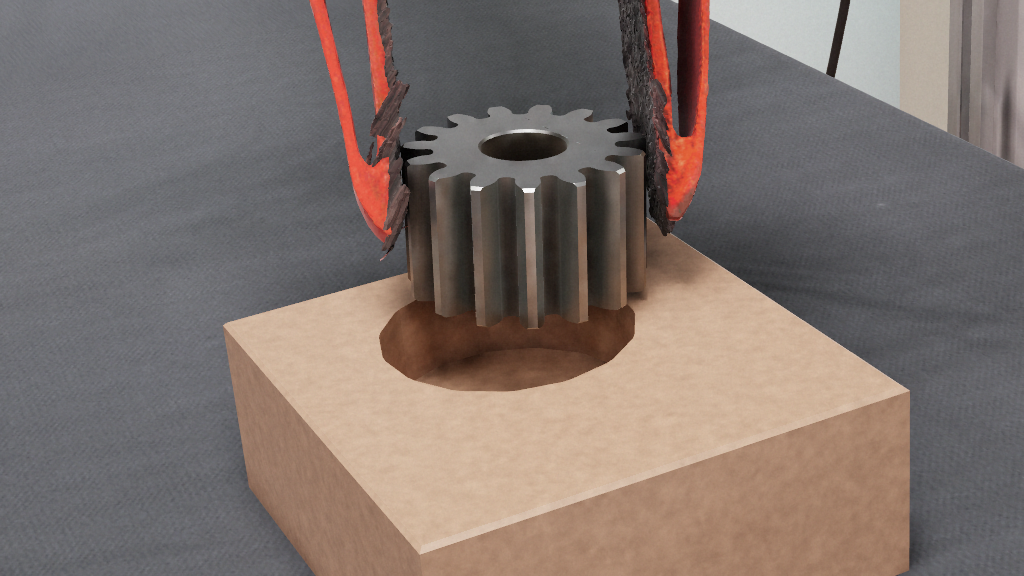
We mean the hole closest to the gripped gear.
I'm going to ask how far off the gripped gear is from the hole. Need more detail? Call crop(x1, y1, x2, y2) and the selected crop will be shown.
crop(280, 0, 750, 470)
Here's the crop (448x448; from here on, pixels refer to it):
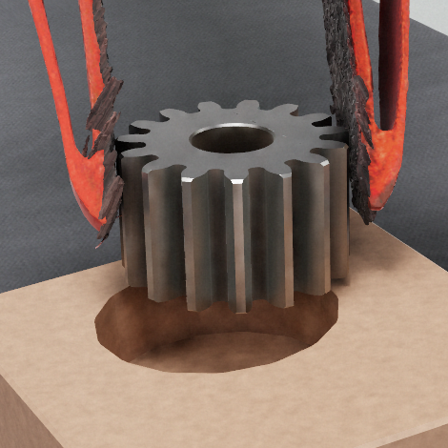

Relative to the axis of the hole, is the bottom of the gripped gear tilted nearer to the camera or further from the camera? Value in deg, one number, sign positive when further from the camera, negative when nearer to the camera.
-1

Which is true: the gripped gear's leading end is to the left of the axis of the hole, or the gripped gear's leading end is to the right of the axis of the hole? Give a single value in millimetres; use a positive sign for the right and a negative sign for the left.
4.4

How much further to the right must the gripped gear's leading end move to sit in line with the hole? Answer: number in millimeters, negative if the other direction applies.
-4.4
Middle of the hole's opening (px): (216, 314)

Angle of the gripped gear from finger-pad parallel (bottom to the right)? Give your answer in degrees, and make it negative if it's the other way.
0
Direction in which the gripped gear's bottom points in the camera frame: [0.03, 0.91, 0.41]

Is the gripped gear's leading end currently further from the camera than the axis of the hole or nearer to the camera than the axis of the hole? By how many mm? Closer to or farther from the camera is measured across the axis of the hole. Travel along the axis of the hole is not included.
Further, 13.4 mm

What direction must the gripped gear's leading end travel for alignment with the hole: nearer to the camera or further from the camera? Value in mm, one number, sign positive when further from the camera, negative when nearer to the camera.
-13.4
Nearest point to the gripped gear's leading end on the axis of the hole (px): (215, 299)
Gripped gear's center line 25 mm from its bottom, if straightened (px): (225, 140)
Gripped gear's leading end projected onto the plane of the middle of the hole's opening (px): (237, 279)

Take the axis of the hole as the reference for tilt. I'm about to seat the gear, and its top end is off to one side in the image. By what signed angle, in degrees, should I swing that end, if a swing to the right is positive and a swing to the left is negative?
-3°

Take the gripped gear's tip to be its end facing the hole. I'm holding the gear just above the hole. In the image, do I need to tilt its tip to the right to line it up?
Yes
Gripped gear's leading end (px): (236, 265)
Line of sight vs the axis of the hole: 63°
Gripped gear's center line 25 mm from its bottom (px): (232, 139)
